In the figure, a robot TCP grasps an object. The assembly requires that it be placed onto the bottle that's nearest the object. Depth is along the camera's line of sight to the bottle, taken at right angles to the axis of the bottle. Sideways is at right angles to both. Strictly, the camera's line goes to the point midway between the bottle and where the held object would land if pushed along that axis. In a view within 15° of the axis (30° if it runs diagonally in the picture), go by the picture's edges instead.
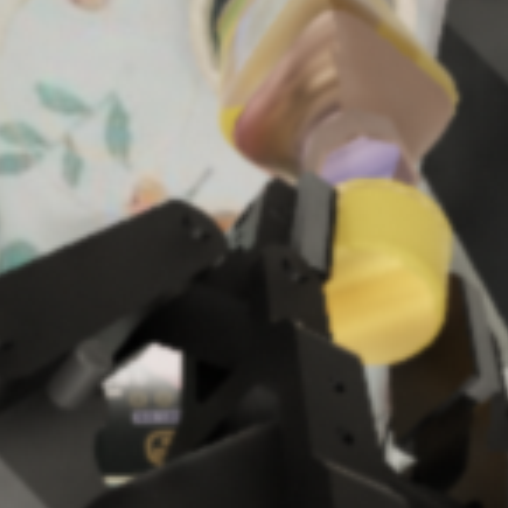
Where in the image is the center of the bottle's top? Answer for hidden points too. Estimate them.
[364, 184]
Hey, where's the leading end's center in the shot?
[373, 244]
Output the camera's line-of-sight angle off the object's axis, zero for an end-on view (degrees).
35.6°
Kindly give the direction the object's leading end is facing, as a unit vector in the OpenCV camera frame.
[0.19, -0.64, 0.75]
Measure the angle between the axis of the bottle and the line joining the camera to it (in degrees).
22.3°
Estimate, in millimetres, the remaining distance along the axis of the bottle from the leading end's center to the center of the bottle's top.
35 mm
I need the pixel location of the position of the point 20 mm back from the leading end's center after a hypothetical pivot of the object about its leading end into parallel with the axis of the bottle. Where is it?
[388, 287]
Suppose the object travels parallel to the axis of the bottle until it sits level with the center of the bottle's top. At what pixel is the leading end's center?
[352, 184]
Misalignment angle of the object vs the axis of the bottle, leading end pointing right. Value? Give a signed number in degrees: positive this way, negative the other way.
15.2
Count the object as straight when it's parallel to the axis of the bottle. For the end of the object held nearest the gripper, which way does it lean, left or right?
left
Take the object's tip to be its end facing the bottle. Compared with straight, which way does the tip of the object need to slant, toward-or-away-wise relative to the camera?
Away from the camera
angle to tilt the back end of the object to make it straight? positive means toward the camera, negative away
+6.6°
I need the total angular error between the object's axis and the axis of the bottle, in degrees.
16.6°
